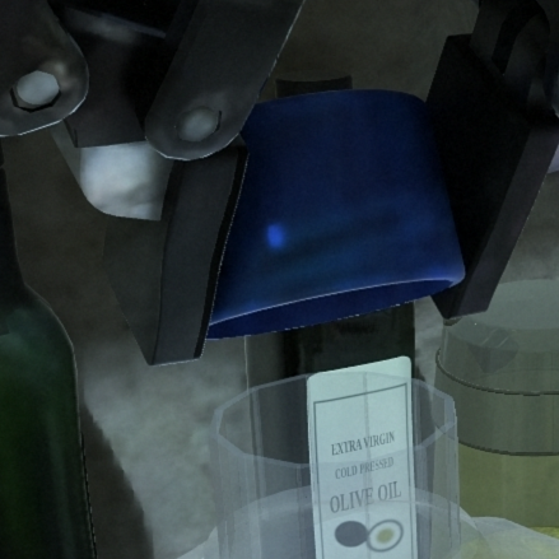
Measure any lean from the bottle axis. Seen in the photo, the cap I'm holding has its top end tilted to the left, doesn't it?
Yes

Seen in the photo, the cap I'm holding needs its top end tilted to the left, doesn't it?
No

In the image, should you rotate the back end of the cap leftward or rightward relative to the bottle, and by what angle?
Rightward, 8°

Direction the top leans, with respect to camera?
Away from the camera.

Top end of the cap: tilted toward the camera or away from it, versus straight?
Away

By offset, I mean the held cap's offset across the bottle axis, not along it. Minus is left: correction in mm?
0.7 mm

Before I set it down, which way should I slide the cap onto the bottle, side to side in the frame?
Right

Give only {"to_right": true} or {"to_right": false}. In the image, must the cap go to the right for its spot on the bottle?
{"to_right": true}
